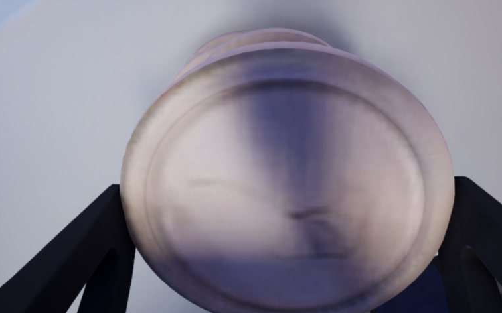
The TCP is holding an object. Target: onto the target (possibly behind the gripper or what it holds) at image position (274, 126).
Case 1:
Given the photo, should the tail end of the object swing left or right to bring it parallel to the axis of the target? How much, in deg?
Right, 3°
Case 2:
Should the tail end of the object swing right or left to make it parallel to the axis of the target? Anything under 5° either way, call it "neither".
neither
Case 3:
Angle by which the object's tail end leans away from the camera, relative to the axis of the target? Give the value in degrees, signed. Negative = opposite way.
-4
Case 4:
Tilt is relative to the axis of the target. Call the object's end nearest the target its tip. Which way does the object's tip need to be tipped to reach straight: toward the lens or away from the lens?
Toward the lens, by 4°.
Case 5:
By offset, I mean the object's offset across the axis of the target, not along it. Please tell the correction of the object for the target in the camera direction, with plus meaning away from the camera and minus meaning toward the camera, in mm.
+8 mm
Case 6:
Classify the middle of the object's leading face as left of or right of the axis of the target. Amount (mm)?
Left, 1 mm
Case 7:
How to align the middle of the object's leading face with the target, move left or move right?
Right
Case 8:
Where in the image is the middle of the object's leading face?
(280, 198)
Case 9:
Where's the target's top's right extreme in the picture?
(366, 115)
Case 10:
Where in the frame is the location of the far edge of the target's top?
(282, 199)
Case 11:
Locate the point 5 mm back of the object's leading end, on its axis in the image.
(280, 209)
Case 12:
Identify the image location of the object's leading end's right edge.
(439, 186)
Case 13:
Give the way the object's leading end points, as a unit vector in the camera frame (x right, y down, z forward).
[0.07, -0.44, 0.90]
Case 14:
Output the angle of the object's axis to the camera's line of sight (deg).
33°
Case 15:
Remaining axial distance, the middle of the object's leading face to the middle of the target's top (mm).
63 mm
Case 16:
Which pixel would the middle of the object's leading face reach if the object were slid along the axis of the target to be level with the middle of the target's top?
(270, 110)
